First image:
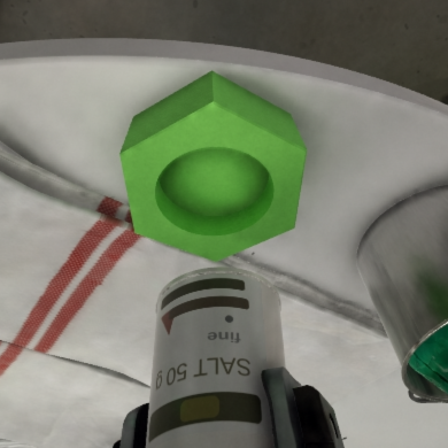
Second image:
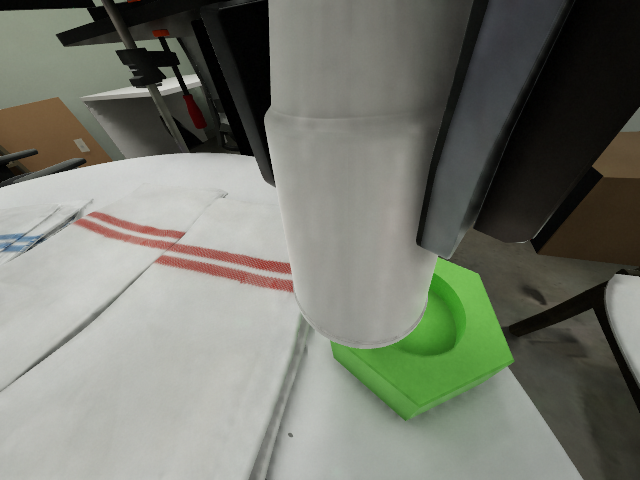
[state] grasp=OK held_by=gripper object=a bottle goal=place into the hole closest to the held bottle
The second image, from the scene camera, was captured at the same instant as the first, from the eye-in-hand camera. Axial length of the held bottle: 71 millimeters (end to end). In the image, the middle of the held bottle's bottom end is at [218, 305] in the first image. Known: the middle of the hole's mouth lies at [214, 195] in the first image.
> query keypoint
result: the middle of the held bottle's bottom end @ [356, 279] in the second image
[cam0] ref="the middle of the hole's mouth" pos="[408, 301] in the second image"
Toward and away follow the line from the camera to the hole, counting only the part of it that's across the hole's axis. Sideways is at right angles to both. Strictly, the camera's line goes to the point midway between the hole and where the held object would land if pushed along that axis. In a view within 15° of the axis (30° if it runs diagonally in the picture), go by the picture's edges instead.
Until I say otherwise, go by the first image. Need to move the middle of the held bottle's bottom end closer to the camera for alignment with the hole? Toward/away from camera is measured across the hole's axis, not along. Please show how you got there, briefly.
The first image: leading end at [218, 305], hole at [214, 195]
The second image: leading end at [356, 279], hole at [408, 301]
Let g be the gap along the axis, d the offset away from the first image's camera, and s the offset to the right in the first image
s ≈ -0.2 mm
In the first image it looks 41.0 mm out along the axis: 0.62 g + 0.78 d = 41.0
In the second image it looks 0.5 mm out along the axis: 0.55 g - 0.64 d - 0.54 s = 0.5
Solving: g = 32.1 mm, d = 27.0 mm
Answer: yes
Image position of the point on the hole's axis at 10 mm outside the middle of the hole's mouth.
[215, 211]
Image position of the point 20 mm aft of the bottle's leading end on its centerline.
[220, 358]
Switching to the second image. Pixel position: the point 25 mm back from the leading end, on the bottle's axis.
[355, 223]
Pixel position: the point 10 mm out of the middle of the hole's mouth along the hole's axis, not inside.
[412, 289]
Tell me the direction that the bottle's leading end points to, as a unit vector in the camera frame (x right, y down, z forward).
[0.12, 0.73, 0.67]
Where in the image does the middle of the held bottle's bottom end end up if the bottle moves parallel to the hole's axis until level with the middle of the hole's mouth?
[356, 322]
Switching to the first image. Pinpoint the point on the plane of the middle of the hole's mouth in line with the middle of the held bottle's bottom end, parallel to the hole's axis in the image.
[216, 242]
